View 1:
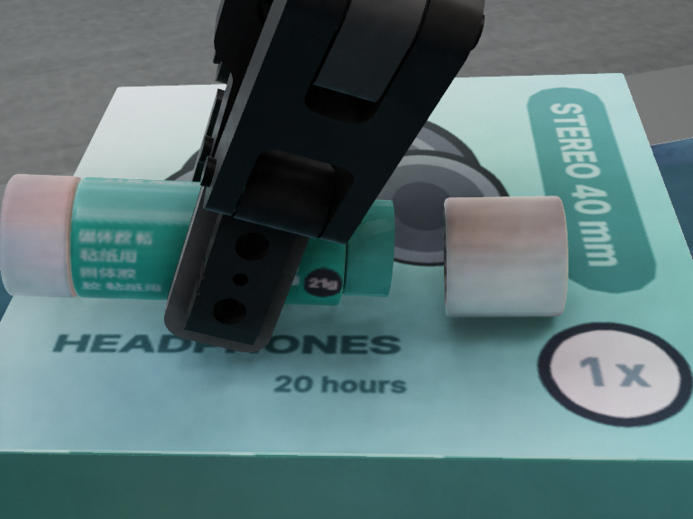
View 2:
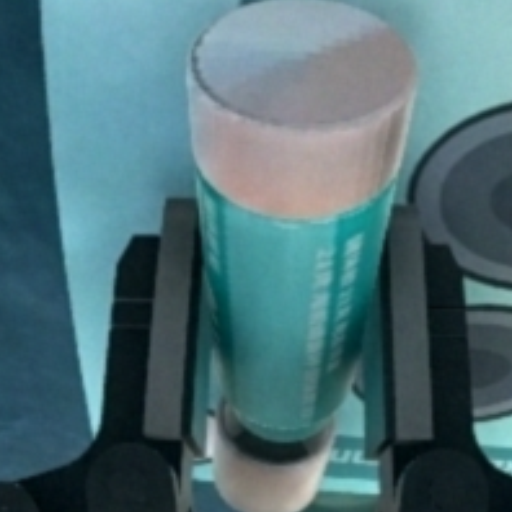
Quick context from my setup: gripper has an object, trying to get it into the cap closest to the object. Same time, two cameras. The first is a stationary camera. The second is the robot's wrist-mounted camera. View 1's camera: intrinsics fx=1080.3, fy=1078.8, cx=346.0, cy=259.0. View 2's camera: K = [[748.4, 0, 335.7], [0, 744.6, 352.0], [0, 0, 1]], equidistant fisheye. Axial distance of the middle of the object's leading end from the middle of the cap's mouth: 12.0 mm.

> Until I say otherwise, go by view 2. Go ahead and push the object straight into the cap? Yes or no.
No. Swing the object's tail end 4° right and 8° away from the camera, pivoting on its leading end. Move the object 0.5 mm left and 2.4 mm away from the camera. Then slide it straight in.
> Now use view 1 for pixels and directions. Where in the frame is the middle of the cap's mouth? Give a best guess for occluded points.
[445, 257]
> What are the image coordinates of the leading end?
[389, 248]
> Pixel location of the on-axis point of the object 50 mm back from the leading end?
[154, 240]
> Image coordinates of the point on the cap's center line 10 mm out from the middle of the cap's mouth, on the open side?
[398, 258]
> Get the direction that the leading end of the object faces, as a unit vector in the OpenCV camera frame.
[1.00, 0.04, 0.07]
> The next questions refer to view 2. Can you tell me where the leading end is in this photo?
[284, 393]
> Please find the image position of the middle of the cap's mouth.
[277, 416]
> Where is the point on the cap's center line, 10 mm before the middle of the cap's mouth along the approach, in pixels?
[282, 389]
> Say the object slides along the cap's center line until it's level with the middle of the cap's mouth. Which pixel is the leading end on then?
[277, 426]
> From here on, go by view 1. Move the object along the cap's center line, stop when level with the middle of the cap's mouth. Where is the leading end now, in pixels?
[445, 247]
